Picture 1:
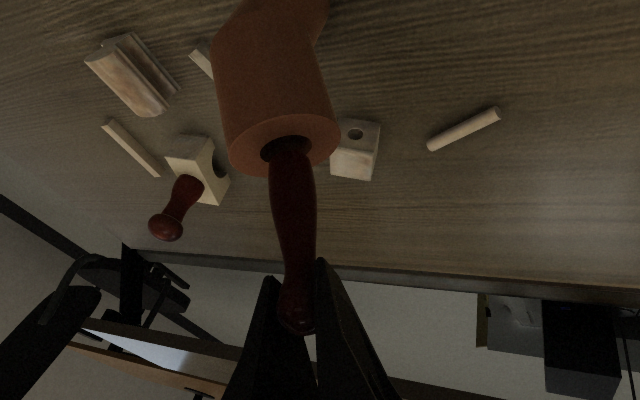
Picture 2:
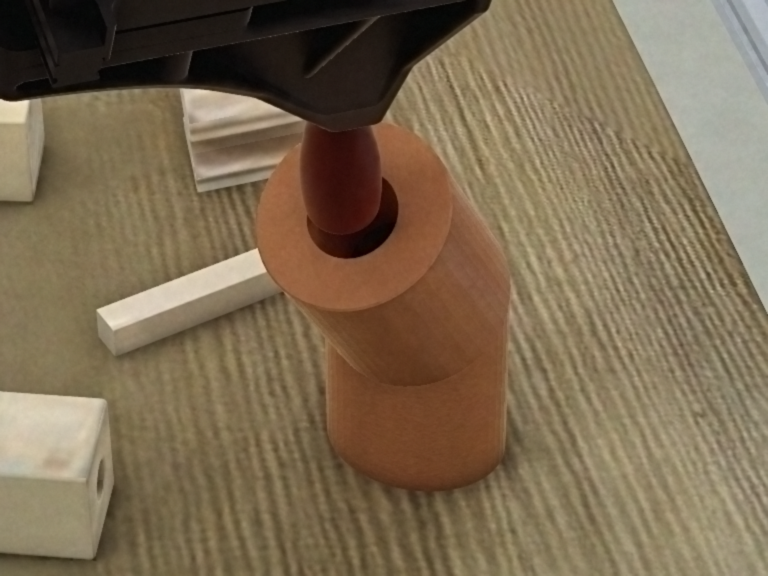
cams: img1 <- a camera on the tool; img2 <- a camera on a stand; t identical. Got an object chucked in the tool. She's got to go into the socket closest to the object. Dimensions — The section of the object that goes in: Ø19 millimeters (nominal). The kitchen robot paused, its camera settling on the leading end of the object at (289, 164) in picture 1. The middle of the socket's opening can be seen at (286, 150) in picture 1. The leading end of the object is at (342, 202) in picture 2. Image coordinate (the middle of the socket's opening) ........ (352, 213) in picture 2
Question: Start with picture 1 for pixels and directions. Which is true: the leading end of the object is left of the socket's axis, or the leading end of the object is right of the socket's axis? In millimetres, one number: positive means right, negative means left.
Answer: -0.1
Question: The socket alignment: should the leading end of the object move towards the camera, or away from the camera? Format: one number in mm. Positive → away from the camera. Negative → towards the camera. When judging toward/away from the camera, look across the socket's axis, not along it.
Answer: -0.4
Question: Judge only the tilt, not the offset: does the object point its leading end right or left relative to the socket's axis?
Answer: right
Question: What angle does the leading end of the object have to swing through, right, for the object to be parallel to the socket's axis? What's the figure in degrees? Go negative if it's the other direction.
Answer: -6
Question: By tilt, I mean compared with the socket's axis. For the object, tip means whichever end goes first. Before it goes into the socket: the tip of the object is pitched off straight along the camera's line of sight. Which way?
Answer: Away from the lens
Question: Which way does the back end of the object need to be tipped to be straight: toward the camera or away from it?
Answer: The back end needs to be tipped away from the camera.
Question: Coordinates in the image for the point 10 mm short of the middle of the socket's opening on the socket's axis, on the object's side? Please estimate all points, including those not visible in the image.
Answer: (291, 170)
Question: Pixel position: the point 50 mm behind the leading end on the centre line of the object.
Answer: (299, 270)
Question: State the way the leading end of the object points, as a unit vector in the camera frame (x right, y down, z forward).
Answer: [-0.12, -0.78, 0.61]
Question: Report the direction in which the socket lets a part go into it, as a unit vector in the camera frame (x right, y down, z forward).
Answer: [-0.25, -0.90, 0.37]
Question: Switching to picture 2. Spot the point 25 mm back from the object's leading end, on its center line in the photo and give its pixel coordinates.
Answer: (339, 148)
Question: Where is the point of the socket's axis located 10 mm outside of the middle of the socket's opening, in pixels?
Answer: (339, 197)
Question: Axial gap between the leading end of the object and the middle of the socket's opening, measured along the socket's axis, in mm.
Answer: 6.8 mm
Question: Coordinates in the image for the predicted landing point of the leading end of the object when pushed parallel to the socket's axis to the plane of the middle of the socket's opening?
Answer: (350, 213)
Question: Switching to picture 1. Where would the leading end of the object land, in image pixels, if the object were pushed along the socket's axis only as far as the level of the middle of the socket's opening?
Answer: (286, 150)
